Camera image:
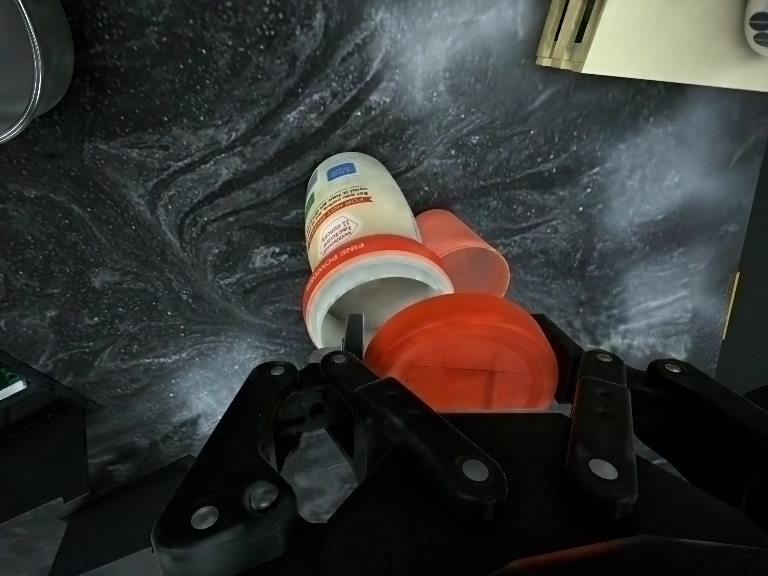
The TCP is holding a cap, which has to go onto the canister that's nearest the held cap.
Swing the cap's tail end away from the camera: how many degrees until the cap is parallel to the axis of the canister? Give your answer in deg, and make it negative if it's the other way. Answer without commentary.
7
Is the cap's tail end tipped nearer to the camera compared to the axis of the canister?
Yes
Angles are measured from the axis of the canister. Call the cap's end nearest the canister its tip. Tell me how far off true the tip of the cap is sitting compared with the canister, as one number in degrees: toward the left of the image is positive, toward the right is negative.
-7°
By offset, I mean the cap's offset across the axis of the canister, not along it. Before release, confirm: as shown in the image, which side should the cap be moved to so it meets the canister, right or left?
Left
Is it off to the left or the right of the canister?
right
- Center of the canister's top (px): [386, 330]
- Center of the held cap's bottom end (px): [453, 370]
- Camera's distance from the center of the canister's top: 17.0 cm
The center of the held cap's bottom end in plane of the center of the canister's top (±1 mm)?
No
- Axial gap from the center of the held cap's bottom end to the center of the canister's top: 31 mm
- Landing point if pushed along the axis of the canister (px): [432, 320]
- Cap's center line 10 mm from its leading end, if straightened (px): [462, 390]
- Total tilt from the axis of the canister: 10°
